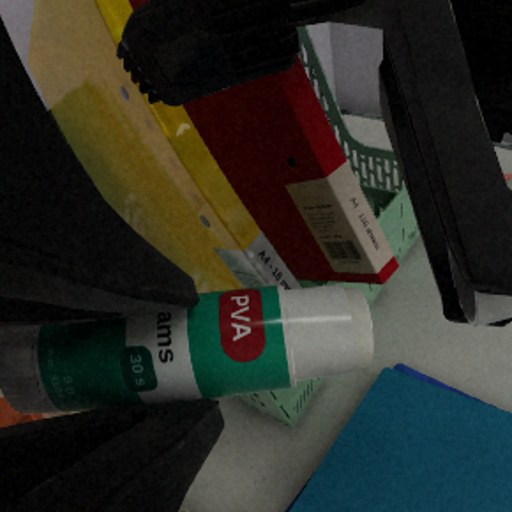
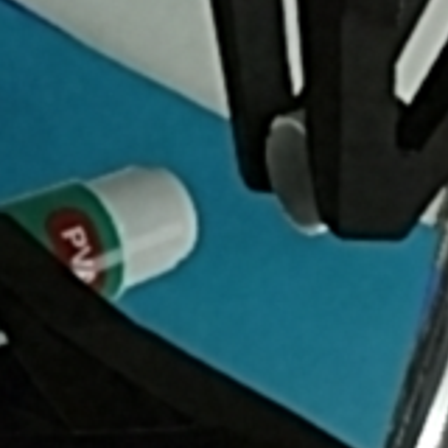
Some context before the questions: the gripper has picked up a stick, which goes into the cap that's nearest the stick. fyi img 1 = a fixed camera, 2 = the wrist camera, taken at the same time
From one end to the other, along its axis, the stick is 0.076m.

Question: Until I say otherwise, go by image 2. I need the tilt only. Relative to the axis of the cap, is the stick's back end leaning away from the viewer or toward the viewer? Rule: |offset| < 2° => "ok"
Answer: toward

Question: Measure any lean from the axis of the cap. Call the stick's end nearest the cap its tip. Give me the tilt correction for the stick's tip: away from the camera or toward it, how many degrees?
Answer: Toward the camera, 16°

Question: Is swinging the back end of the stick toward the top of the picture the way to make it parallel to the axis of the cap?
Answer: yes

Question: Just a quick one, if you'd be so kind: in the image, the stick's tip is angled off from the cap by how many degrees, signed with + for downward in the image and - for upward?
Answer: -5°

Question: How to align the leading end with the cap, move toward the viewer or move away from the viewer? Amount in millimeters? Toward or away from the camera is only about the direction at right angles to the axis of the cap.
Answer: toward, 7.8 mm

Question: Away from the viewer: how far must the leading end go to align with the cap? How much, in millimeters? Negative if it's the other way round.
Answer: -7.8

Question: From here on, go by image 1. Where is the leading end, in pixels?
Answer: (364, 326)

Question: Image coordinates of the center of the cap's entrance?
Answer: (461, 276)

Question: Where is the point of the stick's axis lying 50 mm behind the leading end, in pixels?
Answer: (118, 355)

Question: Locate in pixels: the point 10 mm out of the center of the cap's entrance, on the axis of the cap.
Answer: (409, 288)

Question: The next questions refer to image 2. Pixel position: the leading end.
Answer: (166, 212)

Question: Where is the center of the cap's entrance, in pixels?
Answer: (295, 175)

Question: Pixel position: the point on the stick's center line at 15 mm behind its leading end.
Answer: (91, 240)

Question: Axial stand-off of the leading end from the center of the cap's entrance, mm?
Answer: 20.1 mm

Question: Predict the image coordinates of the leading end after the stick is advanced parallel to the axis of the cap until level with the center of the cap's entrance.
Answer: (275, 182)

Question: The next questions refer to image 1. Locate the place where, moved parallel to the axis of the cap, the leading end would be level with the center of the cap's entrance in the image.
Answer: (461, 302)
